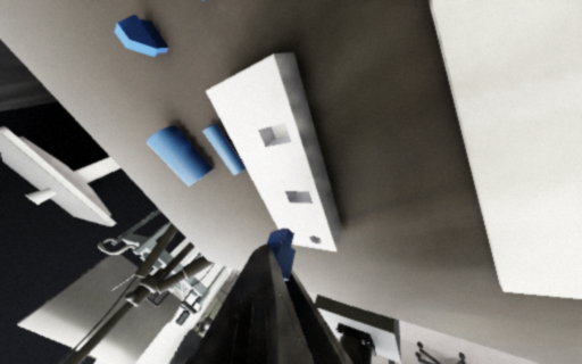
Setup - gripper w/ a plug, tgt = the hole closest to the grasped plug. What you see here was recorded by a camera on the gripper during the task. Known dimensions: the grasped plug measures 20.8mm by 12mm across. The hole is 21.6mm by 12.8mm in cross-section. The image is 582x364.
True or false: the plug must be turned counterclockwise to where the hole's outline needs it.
False
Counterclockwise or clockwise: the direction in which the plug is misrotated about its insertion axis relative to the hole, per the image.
counterclockwise
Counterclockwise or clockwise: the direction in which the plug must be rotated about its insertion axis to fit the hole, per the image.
clockwise
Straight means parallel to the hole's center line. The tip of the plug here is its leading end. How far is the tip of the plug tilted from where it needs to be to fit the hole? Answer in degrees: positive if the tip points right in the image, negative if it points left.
-11°
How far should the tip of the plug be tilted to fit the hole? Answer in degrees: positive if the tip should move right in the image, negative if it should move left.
+11°
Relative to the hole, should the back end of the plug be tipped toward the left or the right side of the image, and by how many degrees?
Toward the left side, 11 degrees
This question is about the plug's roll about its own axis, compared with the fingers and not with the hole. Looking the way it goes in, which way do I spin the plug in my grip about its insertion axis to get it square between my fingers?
Clockwise
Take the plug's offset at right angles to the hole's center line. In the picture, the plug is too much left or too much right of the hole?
Too much right
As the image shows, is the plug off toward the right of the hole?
Yes
